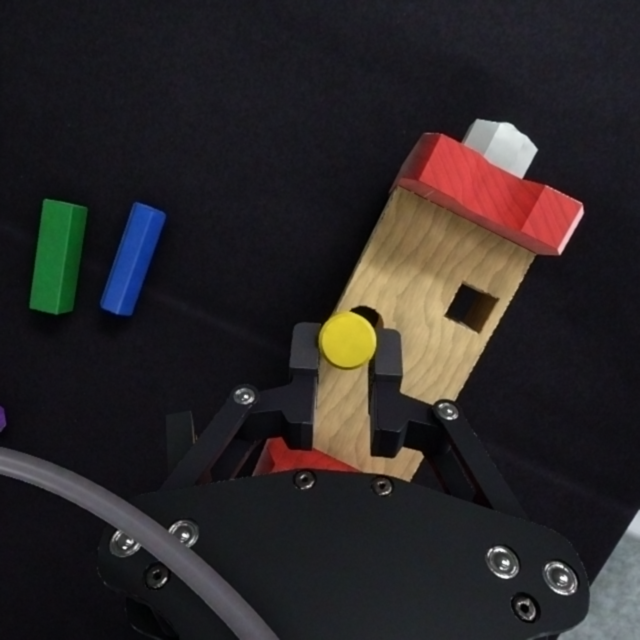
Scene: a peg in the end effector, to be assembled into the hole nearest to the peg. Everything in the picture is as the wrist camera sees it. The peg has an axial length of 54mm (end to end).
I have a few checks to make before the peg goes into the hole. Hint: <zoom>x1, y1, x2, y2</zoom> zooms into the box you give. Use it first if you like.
<zoom>280, 270, 420, 410</zoom>
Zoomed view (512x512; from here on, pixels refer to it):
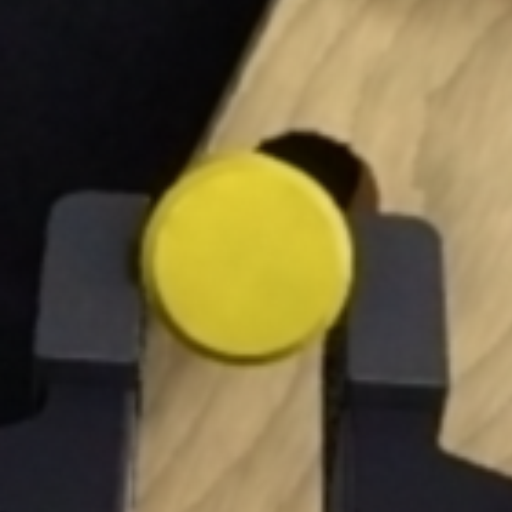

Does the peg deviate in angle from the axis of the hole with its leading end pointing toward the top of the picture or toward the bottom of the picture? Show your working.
Leading end at [236, 225]
50 mm back along its center line: [245, 259]
If it were straight, that would be at [230, 337]
The difference has a component of 77.6 px toward the top of the picture
At about 12.86 px/mm, that's 77.6 / 12.86 = 6.0 mm
Its back end leans asin(6.0 / 50) = 7° that way, so its leading end points toward the bottom of the picture
Final answer: Down

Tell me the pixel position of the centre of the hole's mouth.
[301, 207]

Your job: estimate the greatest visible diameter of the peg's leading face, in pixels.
151 px

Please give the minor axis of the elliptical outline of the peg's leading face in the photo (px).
150 px

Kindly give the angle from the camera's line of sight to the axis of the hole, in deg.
9°

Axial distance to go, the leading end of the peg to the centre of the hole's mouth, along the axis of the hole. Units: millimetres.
Hard to tell when looking along the axis: probably 0 to 21 mm. A side view would help.

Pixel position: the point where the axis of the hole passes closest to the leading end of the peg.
[303, 219]

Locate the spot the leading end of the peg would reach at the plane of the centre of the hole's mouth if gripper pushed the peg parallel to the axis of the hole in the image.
[237, 213]
